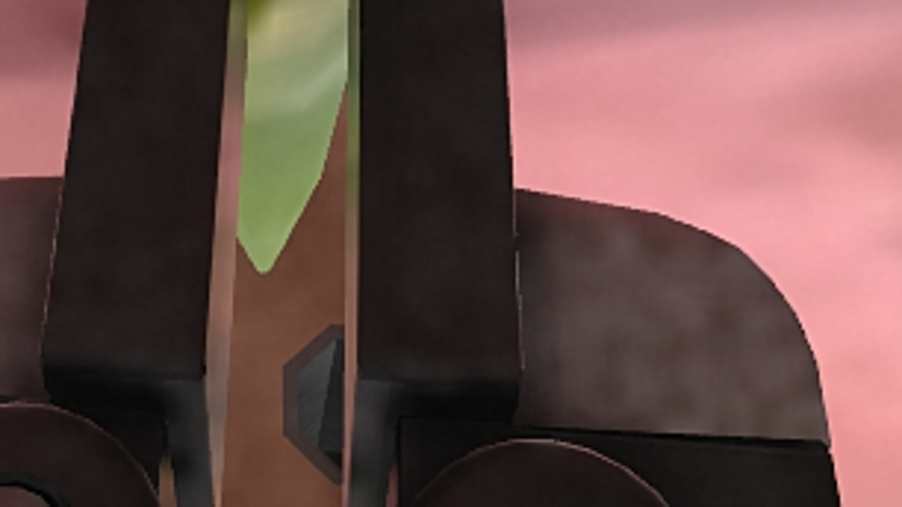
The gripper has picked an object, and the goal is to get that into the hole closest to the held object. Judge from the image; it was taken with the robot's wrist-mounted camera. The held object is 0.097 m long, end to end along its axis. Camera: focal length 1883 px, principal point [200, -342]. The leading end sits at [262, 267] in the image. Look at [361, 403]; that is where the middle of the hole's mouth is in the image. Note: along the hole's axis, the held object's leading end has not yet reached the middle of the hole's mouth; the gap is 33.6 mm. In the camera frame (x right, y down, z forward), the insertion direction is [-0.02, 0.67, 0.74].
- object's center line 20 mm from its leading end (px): [269, 130]
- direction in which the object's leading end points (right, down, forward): [0.00, 0.69, 0.72]
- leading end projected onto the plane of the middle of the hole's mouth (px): [246, 431]

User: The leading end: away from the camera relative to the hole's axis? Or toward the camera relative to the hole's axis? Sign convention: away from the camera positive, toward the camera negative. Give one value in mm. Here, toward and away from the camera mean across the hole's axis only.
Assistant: -4

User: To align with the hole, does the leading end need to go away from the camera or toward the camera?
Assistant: away

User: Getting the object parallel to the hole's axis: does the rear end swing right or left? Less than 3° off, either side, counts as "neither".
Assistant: neither

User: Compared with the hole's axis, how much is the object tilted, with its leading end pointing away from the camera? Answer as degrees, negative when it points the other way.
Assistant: -2
